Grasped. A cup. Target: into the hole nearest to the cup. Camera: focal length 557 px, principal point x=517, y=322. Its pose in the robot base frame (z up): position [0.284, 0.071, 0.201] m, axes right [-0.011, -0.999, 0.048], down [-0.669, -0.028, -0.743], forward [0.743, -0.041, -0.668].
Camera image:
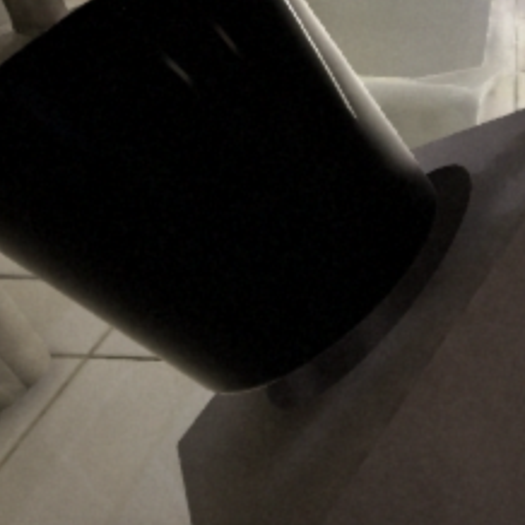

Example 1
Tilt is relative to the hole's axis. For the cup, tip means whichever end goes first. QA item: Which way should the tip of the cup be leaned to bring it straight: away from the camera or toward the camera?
The tip should be leaned 5.5° toward the camera.
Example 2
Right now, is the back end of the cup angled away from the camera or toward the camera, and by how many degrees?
Toward the camera, 5.5 degrees
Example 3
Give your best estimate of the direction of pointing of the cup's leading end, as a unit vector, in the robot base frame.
[-0.02, -0.54, -0.84]
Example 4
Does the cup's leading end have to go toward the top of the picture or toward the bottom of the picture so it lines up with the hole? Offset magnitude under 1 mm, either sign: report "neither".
Up
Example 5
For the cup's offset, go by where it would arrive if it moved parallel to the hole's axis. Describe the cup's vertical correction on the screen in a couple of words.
Move it up
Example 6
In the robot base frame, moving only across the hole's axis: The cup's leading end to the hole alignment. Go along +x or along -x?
+x
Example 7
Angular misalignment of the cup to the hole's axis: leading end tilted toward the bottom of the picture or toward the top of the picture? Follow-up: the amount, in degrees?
Down, 8.9°
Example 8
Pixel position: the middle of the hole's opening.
x=363, y=277
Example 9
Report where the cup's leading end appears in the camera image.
x=324, y=281
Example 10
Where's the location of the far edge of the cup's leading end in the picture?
x=294, y=254
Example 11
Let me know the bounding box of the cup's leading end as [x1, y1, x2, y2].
[210, 188, 441, 397]
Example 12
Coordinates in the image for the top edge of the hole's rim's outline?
x=453, y=164
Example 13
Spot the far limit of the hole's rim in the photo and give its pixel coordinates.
x=333, y=258
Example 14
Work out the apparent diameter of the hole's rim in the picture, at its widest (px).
305 px
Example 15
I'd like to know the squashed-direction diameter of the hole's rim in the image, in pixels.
90 px
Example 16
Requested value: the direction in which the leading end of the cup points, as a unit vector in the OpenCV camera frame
[0.50, 0.65, 0.57]
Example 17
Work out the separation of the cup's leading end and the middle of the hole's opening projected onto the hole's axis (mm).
6.7 mm
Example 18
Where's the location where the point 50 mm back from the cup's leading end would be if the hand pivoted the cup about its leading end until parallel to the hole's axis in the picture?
x=115, y=129
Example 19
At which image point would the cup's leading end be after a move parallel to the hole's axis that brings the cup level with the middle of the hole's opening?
x=346, y=297
